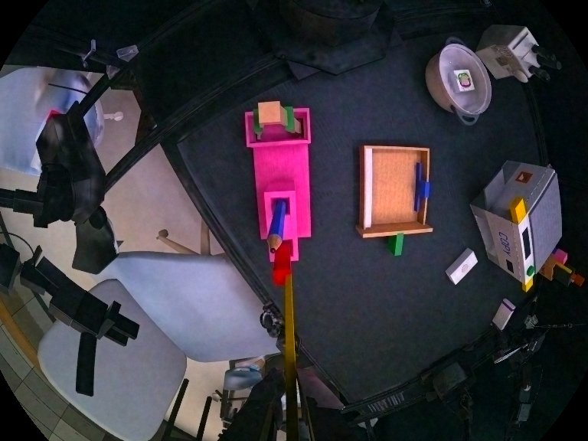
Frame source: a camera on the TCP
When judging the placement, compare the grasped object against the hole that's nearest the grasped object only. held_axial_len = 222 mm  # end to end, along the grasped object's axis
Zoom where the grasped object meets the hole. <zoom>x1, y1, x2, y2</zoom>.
<zoom>240, 200, 340, 300</zoom>
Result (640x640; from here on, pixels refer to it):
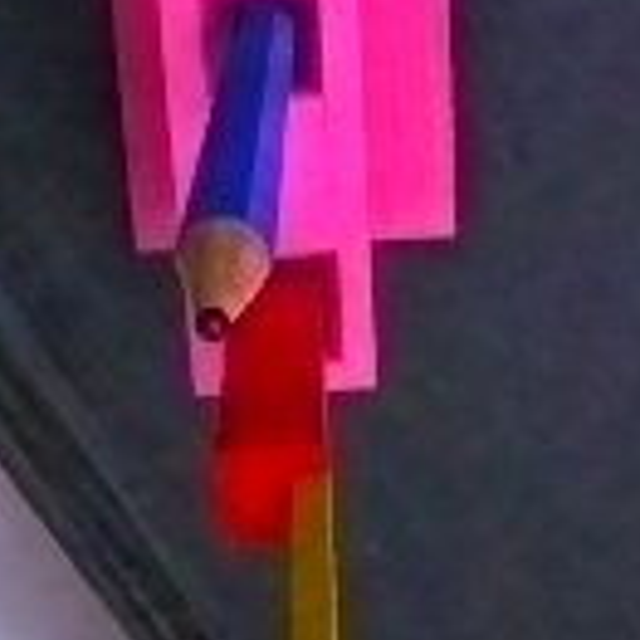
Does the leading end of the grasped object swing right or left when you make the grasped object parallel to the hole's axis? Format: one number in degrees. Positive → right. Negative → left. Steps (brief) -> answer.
Leading end at (278, 320)
50 mm back along its center line: (275, 461)
If it were straight, that would be at (269, 468)
The difference has a component of 5.7 px right
At about 7.02 px/mm, that's 5.7 / 7.02 = 0.8 mm
Its back end leans asin(0.8 / 50) = 1° that way, so its leading end points left
So: 1
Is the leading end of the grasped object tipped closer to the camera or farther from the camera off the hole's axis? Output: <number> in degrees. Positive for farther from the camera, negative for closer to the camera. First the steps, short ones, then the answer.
Leading end at (278, 320)
50 mm back along its center line: (275, 461)
If it were straight, that would be at (269, 468)
The difference has a component of 7.5 px closer to the camera
At about 5.98 px/mm, that's 7.5 / 5.98 = 1.3 mm
Its back end leans asin(1.3 / 50) = 1° that way, so its leading end points farther from the camera
So: 1
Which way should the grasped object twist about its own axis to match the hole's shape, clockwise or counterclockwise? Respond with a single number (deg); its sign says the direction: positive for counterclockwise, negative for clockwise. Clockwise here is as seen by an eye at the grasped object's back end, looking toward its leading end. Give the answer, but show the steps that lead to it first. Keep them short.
Across its leading end, its midline runs from (235, 323) to (321, 317)
Matched to the hole, that would run from (235, 323) to (321, 318)
So it's rolled about 1° counterclockwise
So: -1
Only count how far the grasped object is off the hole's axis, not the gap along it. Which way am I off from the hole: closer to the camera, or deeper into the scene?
Closer to the camera.
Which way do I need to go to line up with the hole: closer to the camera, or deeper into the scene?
Deeper into the scene.
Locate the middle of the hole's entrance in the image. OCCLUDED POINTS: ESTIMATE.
(279, 310)
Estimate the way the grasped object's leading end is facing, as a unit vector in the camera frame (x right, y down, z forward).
[-0.03, -0.28, 0.96]
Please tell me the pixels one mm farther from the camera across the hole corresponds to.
5.0
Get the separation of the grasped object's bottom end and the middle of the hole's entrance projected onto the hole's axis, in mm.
11.6
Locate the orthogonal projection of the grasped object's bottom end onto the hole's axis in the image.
(277, 337)
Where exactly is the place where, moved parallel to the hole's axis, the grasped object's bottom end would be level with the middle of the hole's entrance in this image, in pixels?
(280, 293)
